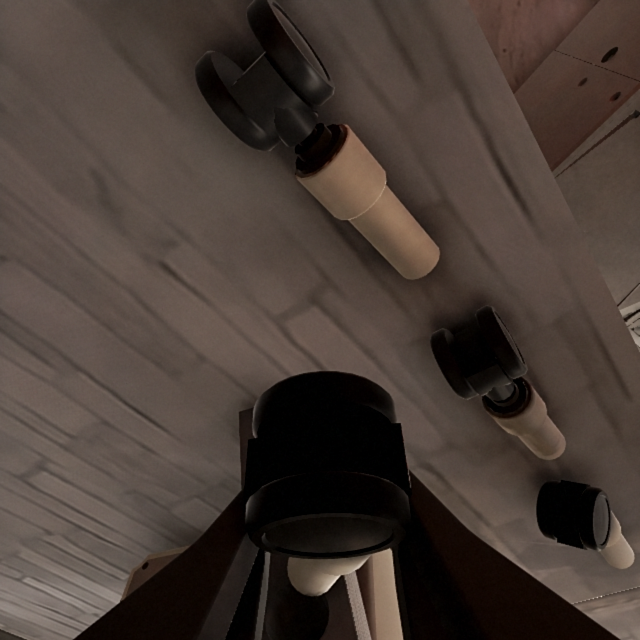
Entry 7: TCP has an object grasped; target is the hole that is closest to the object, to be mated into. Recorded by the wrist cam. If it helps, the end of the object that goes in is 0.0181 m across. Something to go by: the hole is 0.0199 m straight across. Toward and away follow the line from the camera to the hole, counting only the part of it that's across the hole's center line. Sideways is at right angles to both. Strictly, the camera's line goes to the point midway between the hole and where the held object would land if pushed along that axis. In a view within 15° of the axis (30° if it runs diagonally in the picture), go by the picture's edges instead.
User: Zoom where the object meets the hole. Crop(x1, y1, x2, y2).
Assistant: crop(120, 350, 410, 640)
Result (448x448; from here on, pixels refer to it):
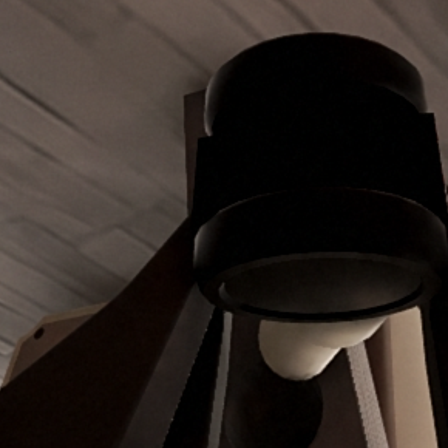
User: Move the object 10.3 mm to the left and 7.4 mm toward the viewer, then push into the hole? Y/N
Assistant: No. Swing the object's tail end 12.5° to the left and 23.8° away from the viewer, pivoting on its leading end. Then make that move, and guide it straight in.
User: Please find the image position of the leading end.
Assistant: [296, 337]
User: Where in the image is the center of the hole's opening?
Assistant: [273, 409]
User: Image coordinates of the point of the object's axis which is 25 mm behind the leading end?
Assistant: [317, 302]
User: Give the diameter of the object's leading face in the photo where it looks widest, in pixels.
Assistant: 85
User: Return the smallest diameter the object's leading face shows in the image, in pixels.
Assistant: 75
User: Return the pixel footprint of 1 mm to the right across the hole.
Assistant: 5.4
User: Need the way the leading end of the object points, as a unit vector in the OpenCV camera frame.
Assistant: [-0.17, 0.64, 0.75]
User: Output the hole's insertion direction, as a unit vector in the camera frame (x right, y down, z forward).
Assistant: [0.23, 0.79, 0.56]
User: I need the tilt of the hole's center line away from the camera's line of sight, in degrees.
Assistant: 27.3
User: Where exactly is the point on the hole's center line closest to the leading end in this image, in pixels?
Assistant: [268, 400]
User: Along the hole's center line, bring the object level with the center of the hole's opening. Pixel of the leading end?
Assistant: [300, 346]
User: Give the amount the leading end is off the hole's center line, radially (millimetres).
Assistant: 12.7
